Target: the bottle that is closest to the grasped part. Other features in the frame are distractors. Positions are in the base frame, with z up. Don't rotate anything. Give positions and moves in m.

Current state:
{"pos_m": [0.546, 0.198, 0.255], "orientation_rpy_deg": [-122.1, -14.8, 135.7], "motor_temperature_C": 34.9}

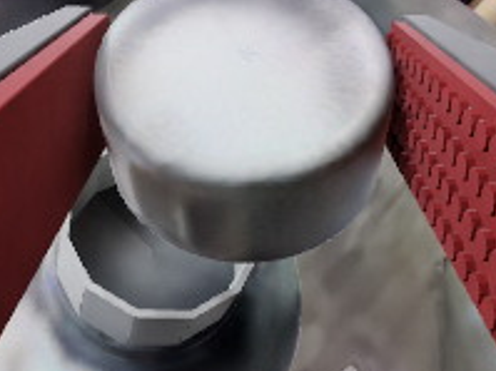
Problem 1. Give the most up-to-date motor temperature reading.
34.9 C
